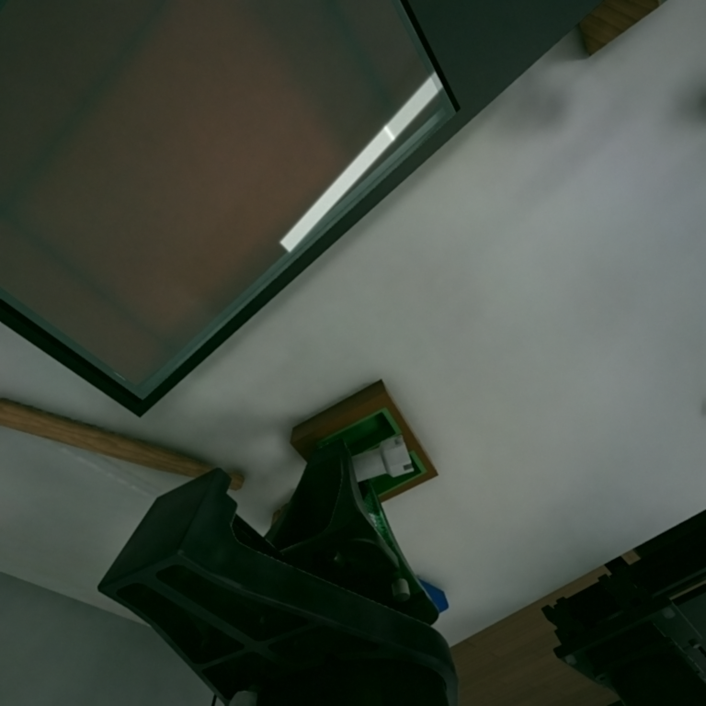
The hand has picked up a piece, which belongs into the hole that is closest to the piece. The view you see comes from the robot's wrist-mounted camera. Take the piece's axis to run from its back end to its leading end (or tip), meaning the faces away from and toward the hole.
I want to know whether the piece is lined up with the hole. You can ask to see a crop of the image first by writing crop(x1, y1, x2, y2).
crop(310, 360, 450, 500)
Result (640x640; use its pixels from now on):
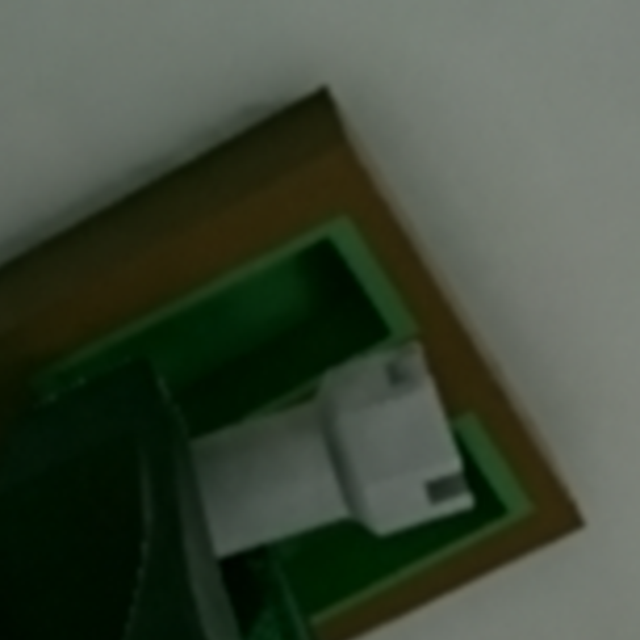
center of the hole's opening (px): [226, 357]
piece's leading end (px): [265, 412]
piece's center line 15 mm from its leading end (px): [282, 498]
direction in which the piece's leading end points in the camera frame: [-0.09, -0.39, 0.92]
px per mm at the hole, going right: 6.7
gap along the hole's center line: 15.1 mm
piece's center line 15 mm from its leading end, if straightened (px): [281, 496]
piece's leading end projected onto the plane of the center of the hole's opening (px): [251, 339]
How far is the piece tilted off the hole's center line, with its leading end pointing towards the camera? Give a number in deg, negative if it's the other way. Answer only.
+1
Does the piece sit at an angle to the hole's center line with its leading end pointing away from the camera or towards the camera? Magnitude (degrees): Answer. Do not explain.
1° towards
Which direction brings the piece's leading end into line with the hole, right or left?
left
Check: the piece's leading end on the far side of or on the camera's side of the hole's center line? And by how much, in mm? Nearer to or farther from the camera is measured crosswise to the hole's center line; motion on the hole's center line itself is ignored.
2.4 mm to the camera's side
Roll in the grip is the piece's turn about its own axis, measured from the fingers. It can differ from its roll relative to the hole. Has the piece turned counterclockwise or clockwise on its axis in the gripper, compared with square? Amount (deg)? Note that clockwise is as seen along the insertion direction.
10° clockwise
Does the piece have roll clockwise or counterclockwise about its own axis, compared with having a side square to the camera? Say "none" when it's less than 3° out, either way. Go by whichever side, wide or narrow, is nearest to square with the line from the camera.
counterclockwise
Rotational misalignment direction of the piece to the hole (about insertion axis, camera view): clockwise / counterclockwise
clockwise
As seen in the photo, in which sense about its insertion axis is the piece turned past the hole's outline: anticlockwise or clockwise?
clockwise
